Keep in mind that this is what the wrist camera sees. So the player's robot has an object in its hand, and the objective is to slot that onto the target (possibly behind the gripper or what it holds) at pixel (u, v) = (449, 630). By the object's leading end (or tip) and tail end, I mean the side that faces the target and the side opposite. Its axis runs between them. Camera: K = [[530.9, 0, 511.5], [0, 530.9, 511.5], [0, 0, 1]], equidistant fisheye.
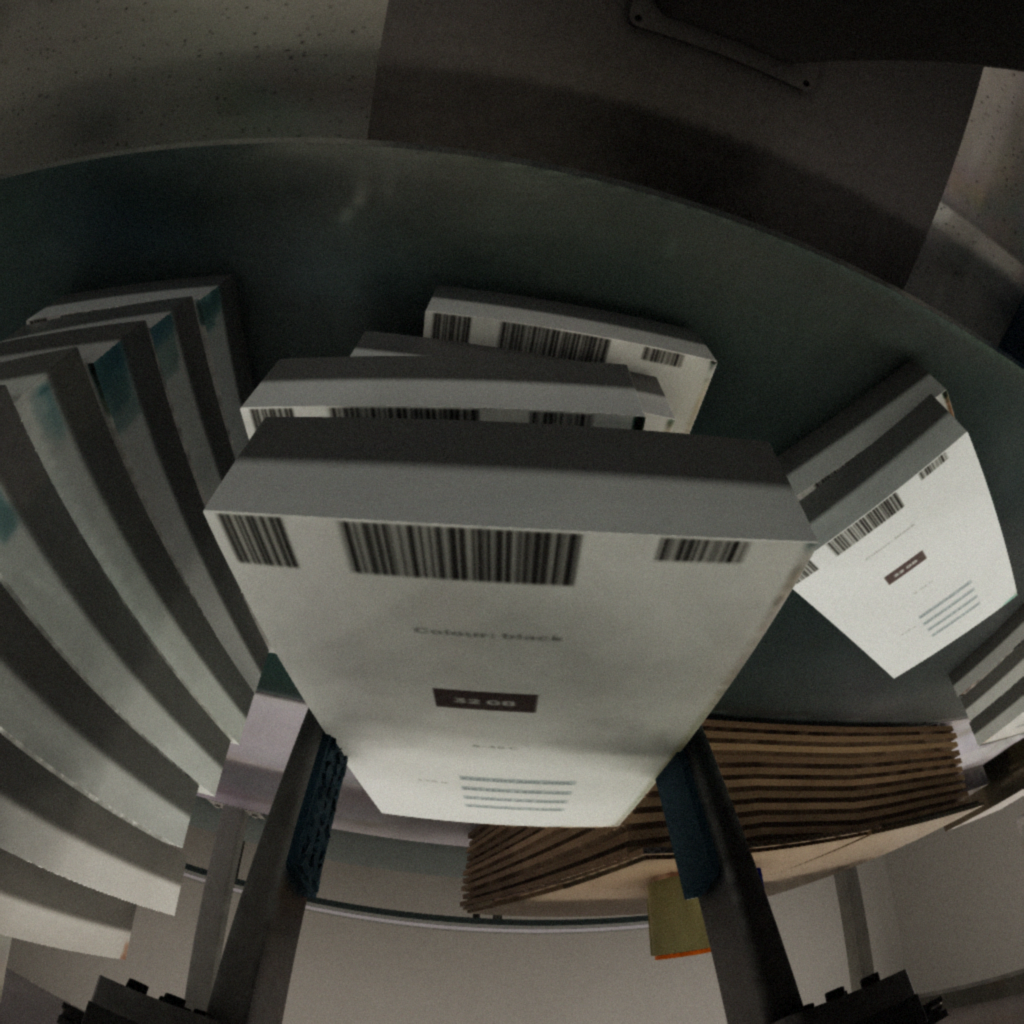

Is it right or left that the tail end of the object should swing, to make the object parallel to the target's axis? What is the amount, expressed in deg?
right, 2°
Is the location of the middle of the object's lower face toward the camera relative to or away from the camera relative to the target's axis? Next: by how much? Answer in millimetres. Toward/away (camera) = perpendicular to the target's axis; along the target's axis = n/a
toward, 11 mm
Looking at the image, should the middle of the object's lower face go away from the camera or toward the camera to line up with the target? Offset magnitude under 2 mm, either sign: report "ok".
away
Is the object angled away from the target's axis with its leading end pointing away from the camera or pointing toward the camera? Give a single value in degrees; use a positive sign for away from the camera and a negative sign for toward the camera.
-1
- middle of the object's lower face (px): [506, 669]
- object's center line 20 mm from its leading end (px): [501, 738]
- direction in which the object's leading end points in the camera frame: [0.05, -0.68, 0.73]
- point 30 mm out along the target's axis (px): [440, 720]
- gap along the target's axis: 19 mm
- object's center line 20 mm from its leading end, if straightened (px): [504, 738]
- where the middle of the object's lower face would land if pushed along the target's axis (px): [507, 614]
